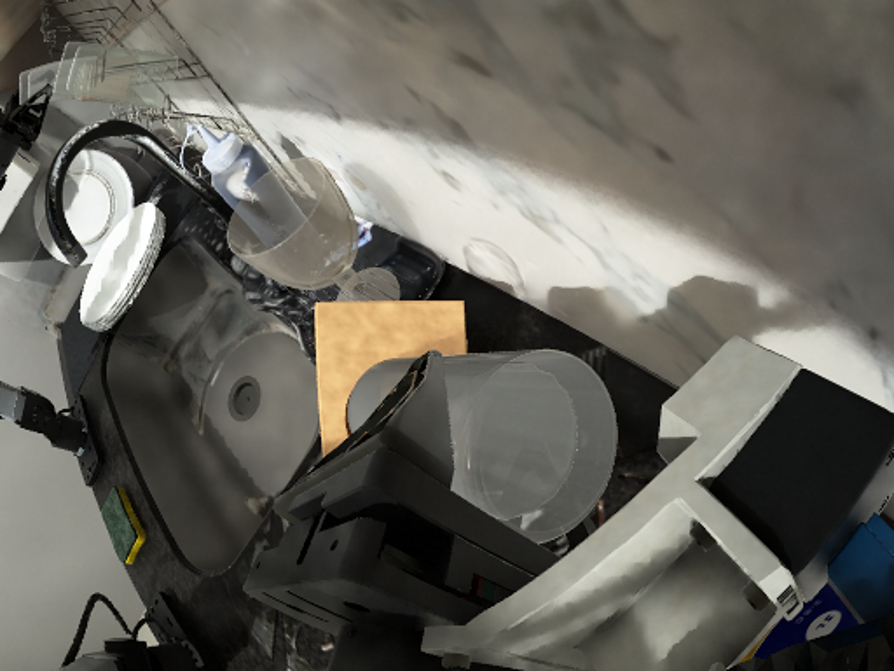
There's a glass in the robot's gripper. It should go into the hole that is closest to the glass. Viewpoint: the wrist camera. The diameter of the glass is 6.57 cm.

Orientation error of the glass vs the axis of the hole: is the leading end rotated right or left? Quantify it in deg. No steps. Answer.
6° left
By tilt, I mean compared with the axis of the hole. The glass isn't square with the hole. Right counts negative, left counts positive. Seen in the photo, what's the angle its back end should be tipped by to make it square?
6°
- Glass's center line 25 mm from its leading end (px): [414, 415]
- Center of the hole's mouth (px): [399, 416]
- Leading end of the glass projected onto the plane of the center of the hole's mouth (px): [394, 408]
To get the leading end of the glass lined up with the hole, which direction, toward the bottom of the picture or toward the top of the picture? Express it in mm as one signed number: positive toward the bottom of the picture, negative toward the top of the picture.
6
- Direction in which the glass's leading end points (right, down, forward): [-0.43, 0.08, 0.90]
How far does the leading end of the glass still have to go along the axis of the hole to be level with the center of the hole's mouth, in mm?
Hard to tell from this far: about 1 to 29 mm. A closer look would help.
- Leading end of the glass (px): [399, 411]
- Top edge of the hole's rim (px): [399, 362]
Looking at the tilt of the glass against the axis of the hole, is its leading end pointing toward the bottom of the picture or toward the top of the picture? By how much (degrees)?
2° down
